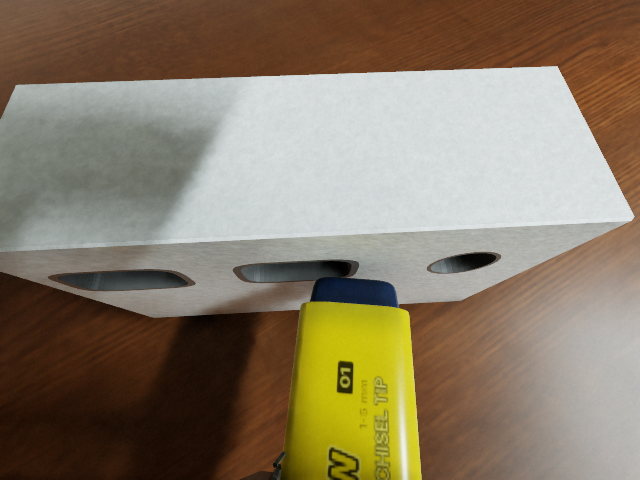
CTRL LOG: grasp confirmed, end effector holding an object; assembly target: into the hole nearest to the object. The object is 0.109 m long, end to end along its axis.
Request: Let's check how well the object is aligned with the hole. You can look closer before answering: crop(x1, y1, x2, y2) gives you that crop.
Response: crop(140, 100, 520, 480)
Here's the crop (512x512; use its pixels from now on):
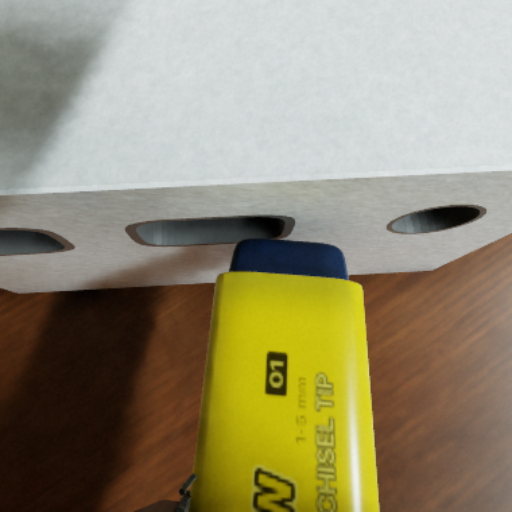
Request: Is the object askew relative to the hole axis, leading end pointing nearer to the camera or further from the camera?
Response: Further
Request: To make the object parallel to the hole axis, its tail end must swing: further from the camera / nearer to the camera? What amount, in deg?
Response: Further, 9°
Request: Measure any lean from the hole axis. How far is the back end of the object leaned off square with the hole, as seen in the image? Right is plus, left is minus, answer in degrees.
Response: -8°
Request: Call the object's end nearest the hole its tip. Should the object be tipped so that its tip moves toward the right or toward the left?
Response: Its tip should move toward the left.
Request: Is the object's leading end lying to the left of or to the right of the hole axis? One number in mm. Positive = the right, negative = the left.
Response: 13
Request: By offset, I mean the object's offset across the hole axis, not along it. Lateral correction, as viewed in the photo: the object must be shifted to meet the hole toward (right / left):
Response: Left
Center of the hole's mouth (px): [212, 232]
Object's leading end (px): [288, 248]
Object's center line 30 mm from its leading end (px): [283, 447]
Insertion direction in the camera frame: [-0.06, -0.92, 0.39]
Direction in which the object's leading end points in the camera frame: [0.08, -0.85, 0.52]
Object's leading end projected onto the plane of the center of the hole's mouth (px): [286, 229]
